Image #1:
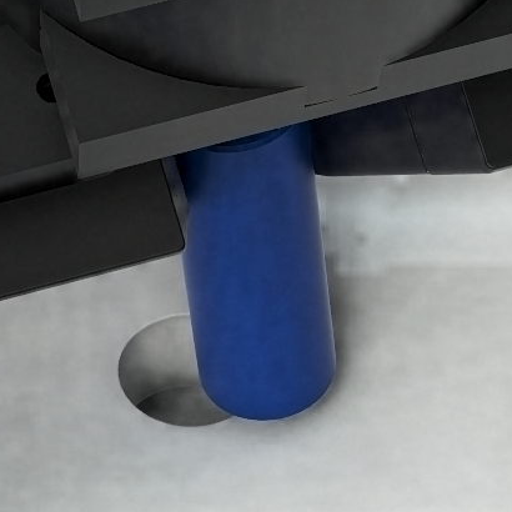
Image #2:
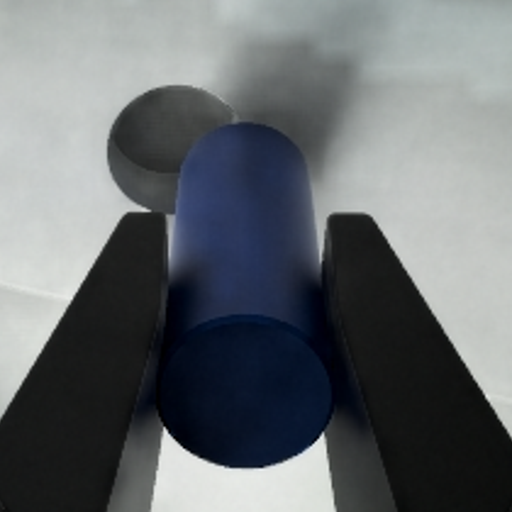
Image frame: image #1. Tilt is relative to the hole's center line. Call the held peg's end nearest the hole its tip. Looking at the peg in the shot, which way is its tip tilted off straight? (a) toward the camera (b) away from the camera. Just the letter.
b
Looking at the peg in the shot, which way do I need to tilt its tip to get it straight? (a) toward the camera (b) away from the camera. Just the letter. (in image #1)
a
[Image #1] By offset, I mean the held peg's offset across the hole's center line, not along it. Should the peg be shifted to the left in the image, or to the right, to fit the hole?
It should be shifted to the left.
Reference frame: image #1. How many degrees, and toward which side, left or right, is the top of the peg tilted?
6 degrees, left
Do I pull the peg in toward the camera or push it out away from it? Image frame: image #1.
Push it out away from the camera, 1 mm.
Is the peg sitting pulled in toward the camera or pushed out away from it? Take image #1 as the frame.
Pulled in toward the camera, 1 mm.
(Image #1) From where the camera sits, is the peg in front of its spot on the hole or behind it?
in front
